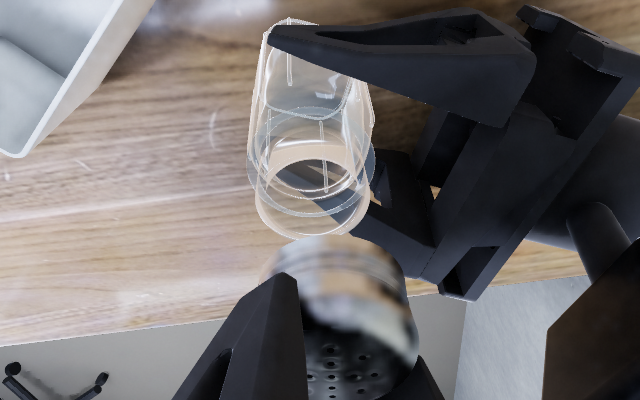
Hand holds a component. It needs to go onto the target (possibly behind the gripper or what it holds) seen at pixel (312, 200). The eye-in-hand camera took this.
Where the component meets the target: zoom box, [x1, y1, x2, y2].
[120, 10, 510, 400]
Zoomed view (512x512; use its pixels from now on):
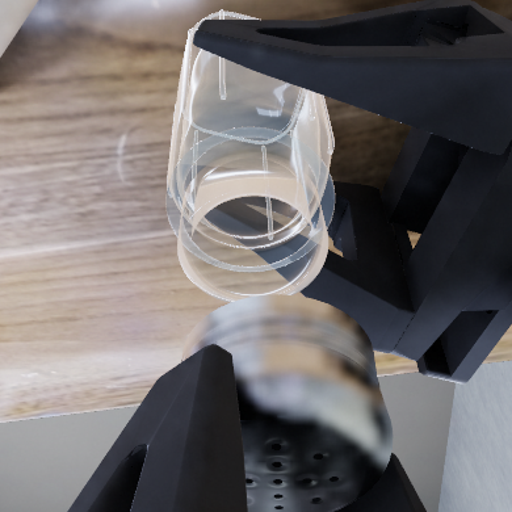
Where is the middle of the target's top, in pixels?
(253, 249)
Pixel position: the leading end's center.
(277, 365)
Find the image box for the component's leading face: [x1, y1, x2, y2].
[183, 293, 374, 423]
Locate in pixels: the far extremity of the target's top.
(257, 305)
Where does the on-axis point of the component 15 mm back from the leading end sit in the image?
(278, 441)
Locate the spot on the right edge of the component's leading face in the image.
(374, 363)
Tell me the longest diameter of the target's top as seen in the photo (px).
151
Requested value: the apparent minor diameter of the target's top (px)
120
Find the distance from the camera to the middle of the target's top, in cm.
10.5 cm
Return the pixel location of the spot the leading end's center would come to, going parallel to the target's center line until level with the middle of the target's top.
(270, 281)
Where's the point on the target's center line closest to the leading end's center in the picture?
(257, 331)
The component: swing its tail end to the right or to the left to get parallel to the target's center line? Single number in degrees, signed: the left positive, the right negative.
-4
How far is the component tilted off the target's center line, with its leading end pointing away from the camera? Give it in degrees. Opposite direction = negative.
1
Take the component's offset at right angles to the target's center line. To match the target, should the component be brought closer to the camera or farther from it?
Closer
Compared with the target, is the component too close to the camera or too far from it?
Too far
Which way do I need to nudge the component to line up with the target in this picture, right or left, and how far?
Left, 3.0 mm
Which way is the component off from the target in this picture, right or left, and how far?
Right, 3.0 mm
